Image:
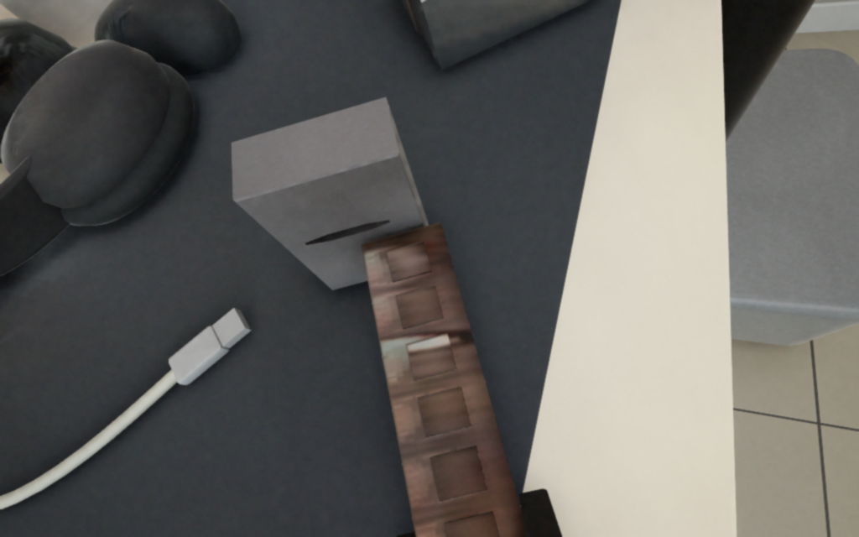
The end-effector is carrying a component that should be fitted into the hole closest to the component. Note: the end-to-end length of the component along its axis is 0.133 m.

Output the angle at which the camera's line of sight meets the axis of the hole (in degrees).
59°

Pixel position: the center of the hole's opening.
(347, 232)

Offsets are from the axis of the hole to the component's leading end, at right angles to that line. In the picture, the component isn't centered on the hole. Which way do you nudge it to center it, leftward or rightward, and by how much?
Leftward, 17.3 mm

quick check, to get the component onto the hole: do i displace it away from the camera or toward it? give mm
toward the camera, 3.9 mm

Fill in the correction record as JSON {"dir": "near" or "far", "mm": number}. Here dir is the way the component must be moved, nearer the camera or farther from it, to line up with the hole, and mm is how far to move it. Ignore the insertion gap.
{"dir": "near", "mm": 3.9}

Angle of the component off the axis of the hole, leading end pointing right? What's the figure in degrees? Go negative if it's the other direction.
-1

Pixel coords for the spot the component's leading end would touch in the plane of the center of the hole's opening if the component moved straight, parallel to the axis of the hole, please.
(400, 229)

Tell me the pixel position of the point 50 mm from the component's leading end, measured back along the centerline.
(435, 381)

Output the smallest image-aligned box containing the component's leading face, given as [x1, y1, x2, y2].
[360, 221, 441, 245]

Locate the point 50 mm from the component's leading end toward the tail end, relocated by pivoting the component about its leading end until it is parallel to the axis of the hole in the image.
(433, 382)

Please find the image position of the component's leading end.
(401, 233)
